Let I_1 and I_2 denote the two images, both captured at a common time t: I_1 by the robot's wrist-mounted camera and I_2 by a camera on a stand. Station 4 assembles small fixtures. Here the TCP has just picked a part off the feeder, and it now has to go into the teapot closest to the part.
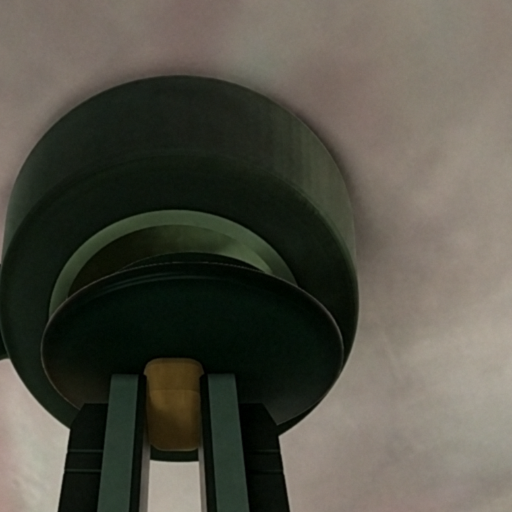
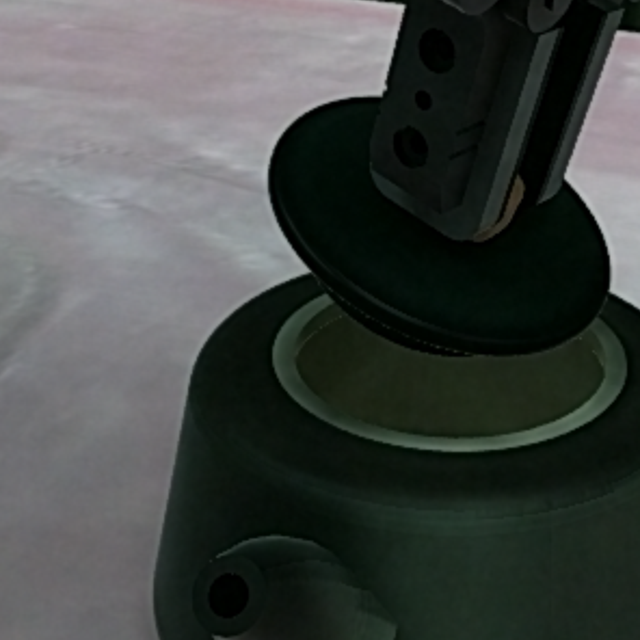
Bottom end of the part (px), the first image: x=190, y=315
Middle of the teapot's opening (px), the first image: x=175, y=328
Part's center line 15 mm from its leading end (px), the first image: x=190, y=376
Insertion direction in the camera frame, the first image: [0.06, -0.42, 0.91]
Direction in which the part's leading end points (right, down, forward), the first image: [0.04, -0.75, 0.66]
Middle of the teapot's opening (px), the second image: x=452, y=349
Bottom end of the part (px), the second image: x=421, y=265
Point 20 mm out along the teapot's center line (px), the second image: x=458, y=243
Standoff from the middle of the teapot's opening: 11.4 mm
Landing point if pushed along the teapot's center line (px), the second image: x=418, y=324
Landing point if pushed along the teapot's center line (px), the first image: x=189, y=291

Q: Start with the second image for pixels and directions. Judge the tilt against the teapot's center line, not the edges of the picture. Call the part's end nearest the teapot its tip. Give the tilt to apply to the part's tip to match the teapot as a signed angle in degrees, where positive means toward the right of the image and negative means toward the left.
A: +19°

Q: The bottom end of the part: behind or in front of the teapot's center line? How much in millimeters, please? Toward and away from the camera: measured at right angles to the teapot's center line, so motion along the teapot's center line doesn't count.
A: 8.5 mm behind

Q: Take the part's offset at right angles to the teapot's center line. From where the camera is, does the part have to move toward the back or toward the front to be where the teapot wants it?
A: front

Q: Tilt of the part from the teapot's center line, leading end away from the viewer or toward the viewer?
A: Away

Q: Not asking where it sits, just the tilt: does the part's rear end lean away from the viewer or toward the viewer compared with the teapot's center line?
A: Toward
